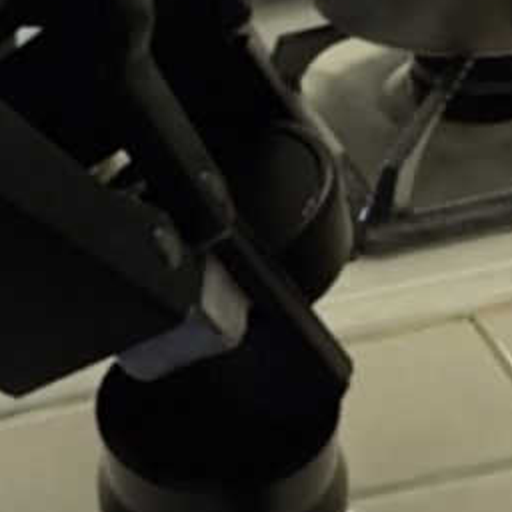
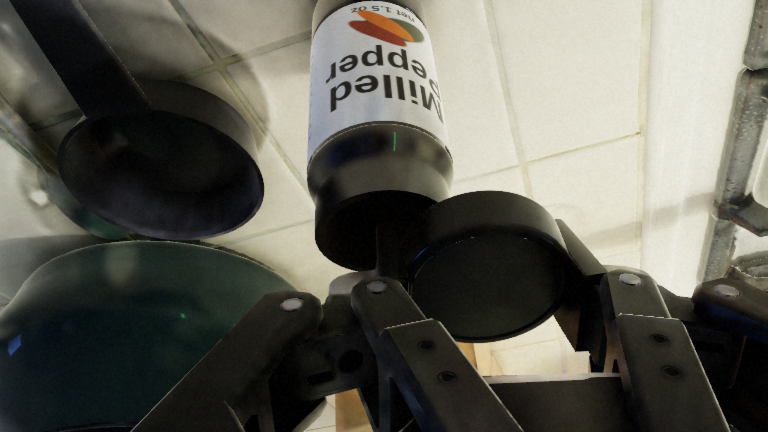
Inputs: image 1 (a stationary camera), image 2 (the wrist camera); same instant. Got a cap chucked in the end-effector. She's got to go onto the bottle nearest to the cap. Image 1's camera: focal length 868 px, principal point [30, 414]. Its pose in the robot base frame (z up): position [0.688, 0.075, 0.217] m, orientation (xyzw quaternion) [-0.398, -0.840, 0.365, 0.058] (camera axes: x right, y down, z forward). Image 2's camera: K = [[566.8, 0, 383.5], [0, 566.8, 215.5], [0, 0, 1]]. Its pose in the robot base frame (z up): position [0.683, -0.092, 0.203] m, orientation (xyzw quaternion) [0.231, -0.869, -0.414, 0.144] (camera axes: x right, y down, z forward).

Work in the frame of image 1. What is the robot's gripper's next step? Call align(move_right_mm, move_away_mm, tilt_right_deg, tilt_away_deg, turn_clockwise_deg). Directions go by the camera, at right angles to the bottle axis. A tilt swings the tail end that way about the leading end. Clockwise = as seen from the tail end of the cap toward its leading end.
align(-1.9, -25.1, 12, 1, 0)
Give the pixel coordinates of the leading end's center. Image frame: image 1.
[218, 261]
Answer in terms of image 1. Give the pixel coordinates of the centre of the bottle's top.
[214, 398]
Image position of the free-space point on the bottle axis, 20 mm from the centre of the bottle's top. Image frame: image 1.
[208, 307]
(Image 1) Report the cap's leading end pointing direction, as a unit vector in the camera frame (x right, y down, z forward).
[0.39, 0.63, 0.67]
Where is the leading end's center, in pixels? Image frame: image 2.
[478, 253]
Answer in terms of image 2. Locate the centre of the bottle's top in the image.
[384, 235]
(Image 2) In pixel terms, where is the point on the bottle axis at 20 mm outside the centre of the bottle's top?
[389, 297]
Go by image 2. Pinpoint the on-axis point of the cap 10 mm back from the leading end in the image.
[484, 280]
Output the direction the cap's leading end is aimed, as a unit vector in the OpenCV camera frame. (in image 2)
[-0.03, -0.64, 0.77]
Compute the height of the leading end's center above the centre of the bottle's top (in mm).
8.1 mm
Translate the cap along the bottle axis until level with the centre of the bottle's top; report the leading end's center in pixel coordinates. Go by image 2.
[473, 230]
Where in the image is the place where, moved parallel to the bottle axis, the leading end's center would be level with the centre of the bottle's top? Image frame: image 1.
[220, 296]
